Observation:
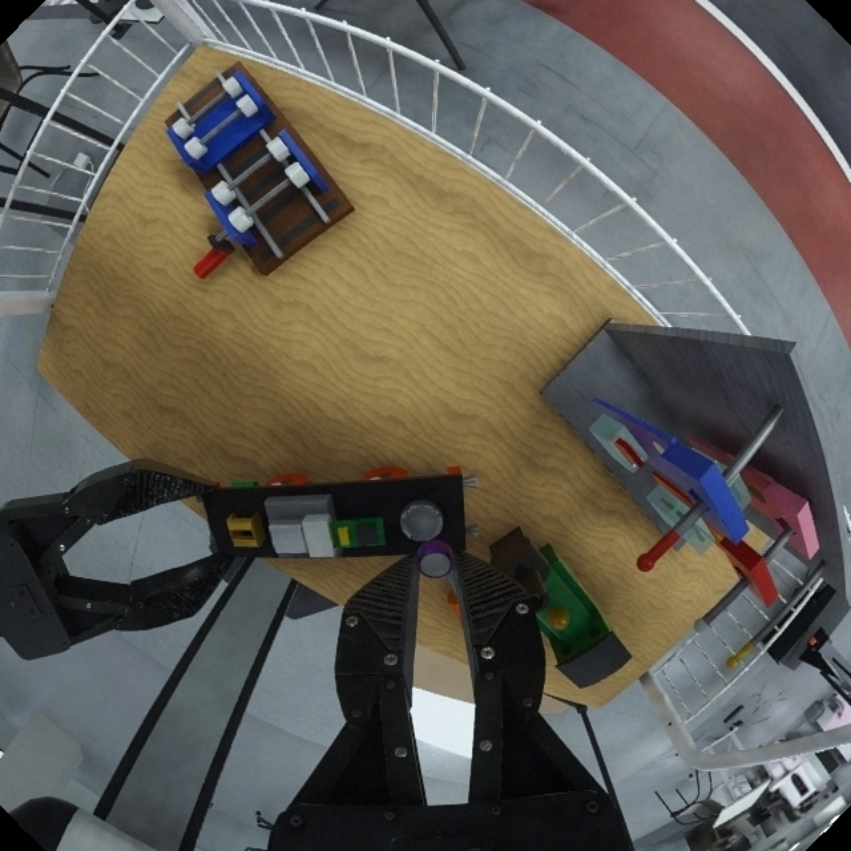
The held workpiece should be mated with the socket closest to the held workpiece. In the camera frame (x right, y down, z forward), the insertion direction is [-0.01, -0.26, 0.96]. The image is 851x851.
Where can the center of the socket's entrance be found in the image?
(421, 523)
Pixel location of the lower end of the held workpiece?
(434, 553)
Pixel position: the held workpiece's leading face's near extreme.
(434, 539)
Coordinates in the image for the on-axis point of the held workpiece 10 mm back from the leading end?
(435, 565)
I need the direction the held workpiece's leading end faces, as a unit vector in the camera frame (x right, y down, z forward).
[-0.01, -0.29, 0.96]
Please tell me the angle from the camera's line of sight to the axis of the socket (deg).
30 degrees
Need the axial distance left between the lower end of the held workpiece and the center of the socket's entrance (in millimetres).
16 mm
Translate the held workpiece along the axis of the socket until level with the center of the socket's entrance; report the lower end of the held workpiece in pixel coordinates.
(433, 537)
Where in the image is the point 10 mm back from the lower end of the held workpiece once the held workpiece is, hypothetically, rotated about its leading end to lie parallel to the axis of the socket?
(435, 564)
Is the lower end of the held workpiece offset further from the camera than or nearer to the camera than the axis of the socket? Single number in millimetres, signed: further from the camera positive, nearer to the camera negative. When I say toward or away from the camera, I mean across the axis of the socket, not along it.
9
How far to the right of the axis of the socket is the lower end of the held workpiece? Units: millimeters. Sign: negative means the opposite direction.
7
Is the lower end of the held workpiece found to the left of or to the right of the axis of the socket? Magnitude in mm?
Right, 7 mm
